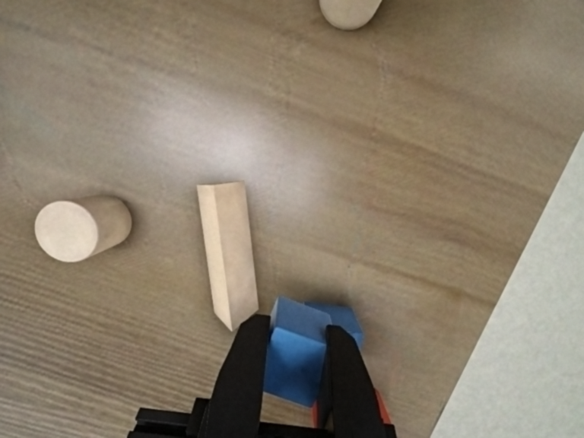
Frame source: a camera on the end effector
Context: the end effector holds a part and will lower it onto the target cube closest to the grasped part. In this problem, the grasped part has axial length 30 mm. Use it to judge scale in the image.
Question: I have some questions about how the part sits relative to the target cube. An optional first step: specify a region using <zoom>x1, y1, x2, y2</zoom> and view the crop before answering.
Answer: <zoom>160, 188, 410, 438</zoom>
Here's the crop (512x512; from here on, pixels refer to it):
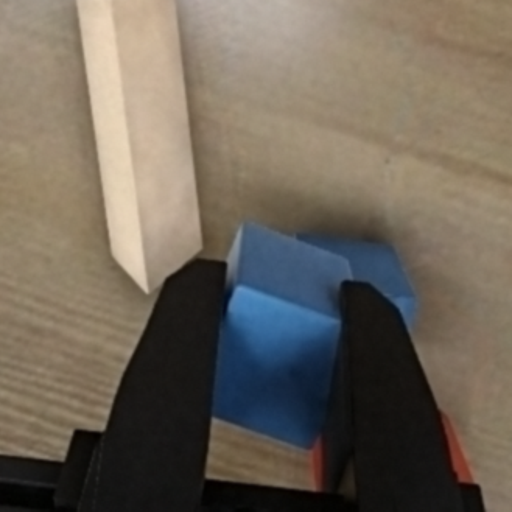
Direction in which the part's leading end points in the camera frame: [0.00, -0.17, 0.99]
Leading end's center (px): (274, 289)
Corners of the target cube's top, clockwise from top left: (300, 282), (418, 298), (396, 407), (281, 392)
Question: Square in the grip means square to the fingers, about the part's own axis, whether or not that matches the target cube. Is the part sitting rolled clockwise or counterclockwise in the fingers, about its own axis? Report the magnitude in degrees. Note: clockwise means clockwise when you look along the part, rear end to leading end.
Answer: Clockwise, 14 degrees
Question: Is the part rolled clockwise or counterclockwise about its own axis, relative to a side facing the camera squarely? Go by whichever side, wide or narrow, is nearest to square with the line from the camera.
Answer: Clockwise
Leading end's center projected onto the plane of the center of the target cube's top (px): (274, 288)
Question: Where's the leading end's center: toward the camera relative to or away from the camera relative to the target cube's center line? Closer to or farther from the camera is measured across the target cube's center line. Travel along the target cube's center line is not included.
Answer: Toward
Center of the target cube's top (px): (349, 346)
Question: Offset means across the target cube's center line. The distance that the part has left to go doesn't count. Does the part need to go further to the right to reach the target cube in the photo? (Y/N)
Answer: Y
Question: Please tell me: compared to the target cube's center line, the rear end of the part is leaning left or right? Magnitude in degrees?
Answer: 0 degrees
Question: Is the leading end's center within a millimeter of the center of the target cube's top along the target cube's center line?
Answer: Yes
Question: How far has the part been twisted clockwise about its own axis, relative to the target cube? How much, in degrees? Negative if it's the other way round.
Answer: 13
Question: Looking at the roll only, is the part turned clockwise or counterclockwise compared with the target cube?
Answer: Clockwise
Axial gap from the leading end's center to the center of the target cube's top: 0.8 mm
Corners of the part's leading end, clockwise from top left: (243, 218), (348, 258), (303, 358), (200, 321)
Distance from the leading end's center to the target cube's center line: 24.3 mm
